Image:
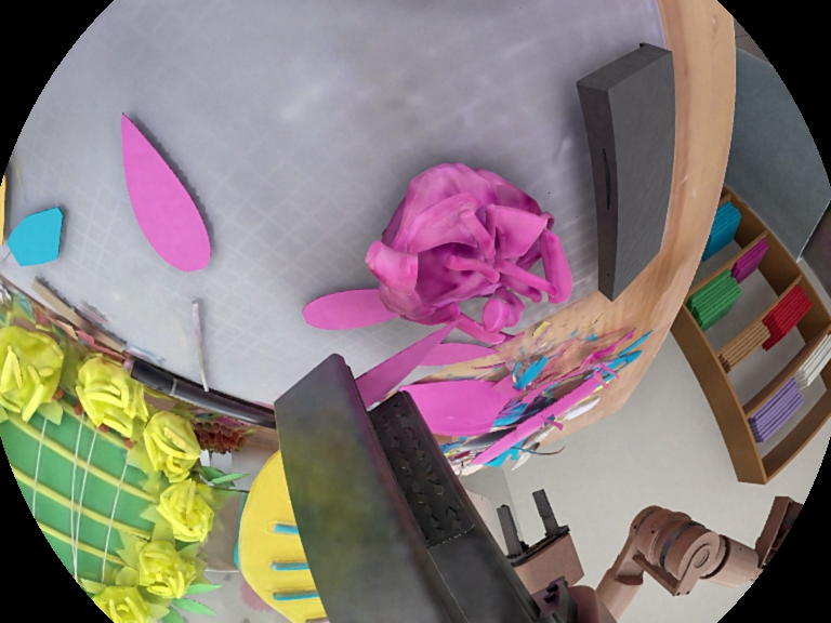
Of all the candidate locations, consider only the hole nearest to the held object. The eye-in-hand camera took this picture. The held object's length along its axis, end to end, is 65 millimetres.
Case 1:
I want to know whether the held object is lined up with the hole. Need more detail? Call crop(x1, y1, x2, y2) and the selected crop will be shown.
crop(310, 30, 720, 440)
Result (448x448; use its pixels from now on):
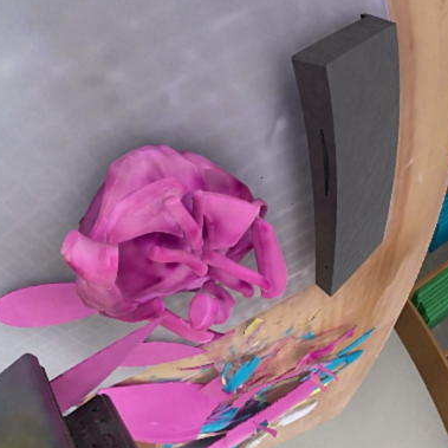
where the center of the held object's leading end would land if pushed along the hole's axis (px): [334, 168]
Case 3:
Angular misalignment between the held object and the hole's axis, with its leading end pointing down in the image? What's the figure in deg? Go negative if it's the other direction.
1
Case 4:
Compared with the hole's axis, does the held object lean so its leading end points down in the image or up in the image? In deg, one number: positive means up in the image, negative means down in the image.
-1
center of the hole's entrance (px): [326, 165]
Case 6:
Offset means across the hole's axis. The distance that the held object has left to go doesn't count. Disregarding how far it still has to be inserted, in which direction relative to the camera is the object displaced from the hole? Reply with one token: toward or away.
toward
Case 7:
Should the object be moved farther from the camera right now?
Yes
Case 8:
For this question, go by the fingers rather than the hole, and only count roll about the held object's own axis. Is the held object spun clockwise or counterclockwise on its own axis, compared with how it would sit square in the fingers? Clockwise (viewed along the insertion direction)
clockwise
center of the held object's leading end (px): [166, 313]
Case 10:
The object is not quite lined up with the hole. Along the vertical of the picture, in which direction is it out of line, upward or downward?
Downward
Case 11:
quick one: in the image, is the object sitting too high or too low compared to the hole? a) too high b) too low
b
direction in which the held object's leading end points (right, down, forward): [0.77, -0.63, -0.14]
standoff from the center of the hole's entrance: 65.2 mm
